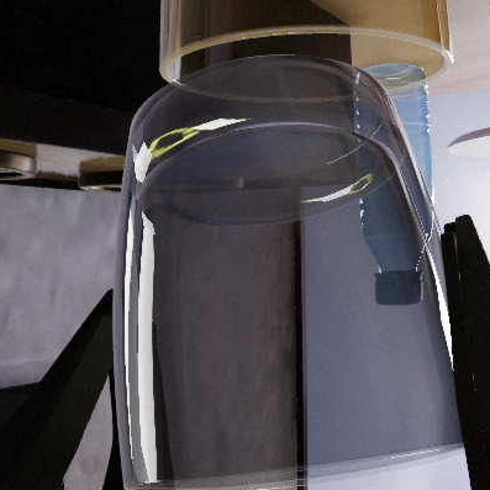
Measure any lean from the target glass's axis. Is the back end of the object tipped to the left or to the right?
right
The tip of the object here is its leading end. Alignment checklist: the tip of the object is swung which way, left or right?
left
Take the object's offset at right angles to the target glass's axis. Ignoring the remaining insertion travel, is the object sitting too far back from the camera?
No.
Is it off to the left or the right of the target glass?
left
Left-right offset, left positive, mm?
11.1 mm
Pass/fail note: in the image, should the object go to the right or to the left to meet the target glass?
To the right
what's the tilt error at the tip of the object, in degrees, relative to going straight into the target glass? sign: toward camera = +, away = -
-20°
